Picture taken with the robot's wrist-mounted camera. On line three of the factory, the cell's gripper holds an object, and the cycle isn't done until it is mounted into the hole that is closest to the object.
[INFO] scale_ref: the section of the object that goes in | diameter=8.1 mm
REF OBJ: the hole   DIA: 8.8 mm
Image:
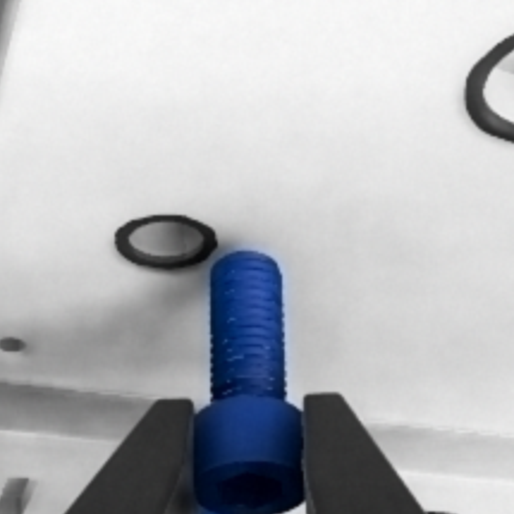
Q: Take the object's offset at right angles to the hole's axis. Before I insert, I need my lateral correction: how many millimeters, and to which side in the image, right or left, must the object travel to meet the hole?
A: 9.0 mm, left
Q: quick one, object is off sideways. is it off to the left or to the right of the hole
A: to the right
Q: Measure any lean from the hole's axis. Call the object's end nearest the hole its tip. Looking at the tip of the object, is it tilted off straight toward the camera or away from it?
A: Away
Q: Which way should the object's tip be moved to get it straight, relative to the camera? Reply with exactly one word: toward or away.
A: toward
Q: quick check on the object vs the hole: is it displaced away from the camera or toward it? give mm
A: toward the camera, 0.8 mm
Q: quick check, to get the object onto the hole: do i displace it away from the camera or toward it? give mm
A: away from the camera, 0.8 mm
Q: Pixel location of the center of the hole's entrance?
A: [166, 242]
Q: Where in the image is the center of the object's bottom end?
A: [245, 272]
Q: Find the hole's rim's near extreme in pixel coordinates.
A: [164, 221]
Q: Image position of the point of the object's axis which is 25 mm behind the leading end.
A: [250, 464]
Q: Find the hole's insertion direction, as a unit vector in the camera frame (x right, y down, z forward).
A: [0.01, -0.89, 0.45]
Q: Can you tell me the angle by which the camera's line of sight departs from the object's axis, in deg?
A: 53°
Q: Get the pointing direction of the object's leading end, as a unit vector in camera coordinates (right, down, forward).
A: [0.03, -0.84, 0.54]
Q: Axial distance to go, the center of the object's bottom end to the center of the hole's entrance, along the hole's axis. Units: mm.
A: 4.8 mm
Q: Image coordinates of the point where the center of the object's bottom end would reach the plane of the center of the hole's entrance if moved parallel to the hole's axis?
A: [244, 236]
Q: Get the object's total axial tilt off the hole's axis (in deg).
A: 6°
